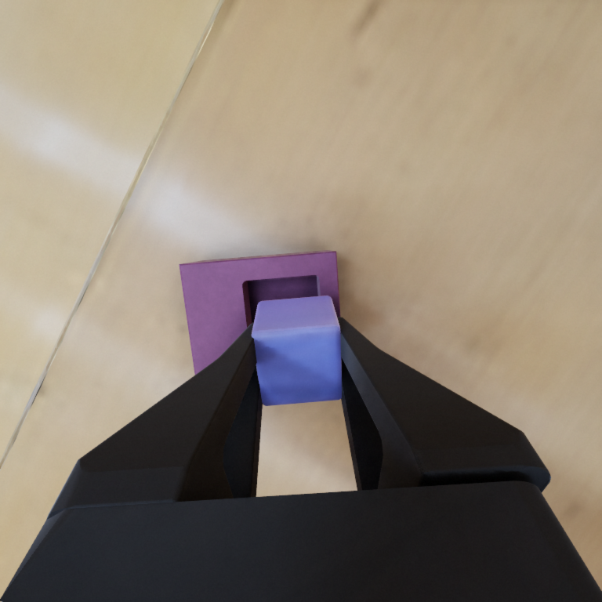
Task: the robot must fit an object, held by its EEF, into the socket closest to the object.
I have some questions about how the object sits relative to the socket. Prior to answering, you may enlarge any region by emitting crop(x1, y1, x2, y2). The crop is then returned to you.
crop(200, 220, 390, 410)
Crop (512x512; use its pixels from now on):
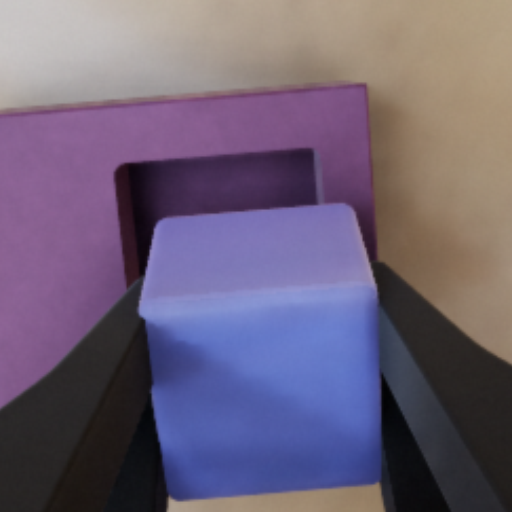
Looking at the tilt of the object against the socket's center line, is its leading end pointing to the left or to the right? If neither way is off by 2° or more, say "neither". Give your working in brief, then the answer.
Leading end at (262, 298)
20 mm back along its center line: (265, 375)
If it were straight, that would be at (264, 338)
The difference has a component of 1.2 px to the right
At about 7.76 px/mm, that's 1.2 / 7.76 = 0.2 mm
Its tail end leans asin(0.2 / 20) = 1° that way, so its leading end points to the left
=> neither
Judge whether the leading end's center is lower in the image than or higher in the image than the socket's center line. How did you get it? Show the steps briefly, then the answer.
Leading end at (262, 298), socket at (226, 262)
Gap along the axis ≈ 6.1 mm
Pushed straight in, it lands at (261, 288)
Its miss has a component of 26.3 px toward the bottom of the picture
Scale that way ≈ 6.25 px/mm
Offset = 26.3 / 6.25 = 4.2 mm
=> lower
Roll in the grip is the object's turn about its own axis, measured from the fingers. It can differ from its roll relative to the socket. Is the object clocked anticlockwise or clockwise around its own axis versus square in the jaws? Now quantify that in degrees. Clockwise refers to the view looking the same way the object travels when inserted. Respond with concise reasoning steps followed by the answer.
Across its leading end, its midline runs from (167, 306) to (356, 290)
Square in the fingers, that would run from (167, 304) to (356, 292)
So it's rolled about 1° anticlockwise
=> anticlockwise, 1°
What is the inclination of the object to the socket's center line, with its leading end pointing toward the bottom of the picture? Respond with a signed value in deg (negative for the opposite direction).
-15
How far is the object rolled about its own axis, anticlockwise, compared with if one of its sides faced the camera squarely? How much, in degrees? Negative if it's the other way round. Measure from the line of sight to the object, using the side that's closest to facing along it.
2
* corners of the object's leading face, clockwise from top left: (154, 215), (352, 198), (359, 374), (179, 389)
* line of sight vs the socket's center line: 13°
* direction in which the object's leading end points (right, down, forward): [-0.03, -0.41, 0.91]
